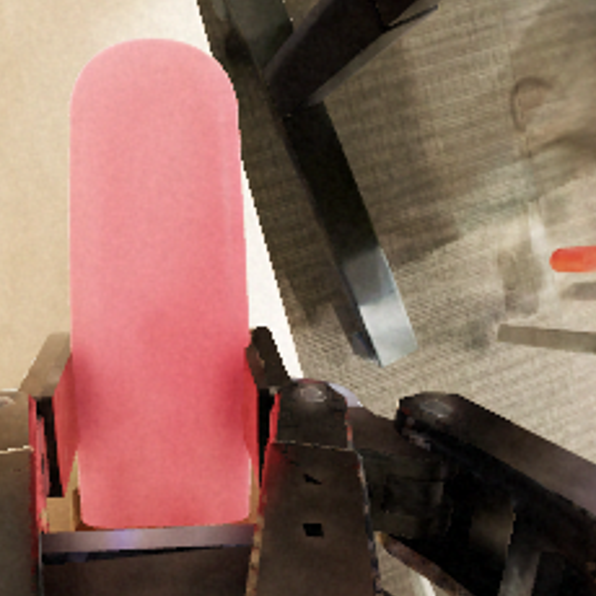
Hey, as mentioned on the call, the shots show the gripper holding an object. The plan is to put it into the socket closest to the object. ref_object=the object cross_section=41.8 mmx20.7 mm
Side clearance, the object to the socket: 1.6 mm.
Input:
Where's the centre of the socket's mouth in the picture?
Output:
(157, 501)

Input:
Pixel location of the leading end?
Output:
(166, 501)

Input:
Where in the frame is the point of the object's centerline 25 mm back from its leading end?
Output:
(163, 414)

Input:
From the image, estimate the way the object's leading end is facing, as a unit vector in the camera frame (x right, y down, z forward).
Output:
[0.01, 0.94, 0.34]

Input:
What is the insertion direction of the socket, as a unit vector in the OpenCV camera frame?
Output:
[0.00, 0.93, 0.36]

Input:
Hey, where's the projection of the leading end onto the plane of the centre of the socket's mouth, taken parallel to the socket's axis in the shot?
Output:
(166, 505)

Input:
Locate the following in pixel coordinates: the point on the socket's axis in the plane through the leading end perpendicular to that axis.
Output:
(157, 496)

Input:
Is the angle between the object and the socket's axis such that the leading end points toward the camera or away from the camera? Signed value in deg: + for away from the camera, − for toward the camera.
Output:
-1

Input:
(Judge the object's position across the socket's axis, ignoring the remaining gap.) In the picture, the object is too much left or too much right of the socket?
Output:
Too much right

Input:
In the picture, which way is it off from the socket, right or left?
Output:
right

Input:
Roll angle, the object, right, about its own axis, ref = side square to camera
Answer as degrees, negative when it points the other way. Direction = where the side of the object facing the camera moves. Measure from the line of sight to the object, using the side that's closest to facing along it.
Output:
-1

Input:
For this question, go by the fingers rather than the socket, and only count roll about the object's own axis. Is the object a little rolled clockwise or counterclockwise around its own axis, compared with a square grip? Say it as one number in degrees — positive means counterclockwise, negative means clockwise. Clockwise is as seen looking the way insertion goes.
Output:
0

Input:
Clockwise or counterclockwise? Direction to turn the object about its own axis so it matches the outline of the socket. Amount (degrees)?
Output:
8° counterclockwise

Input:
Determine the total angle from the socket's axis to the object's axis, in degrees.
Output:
1
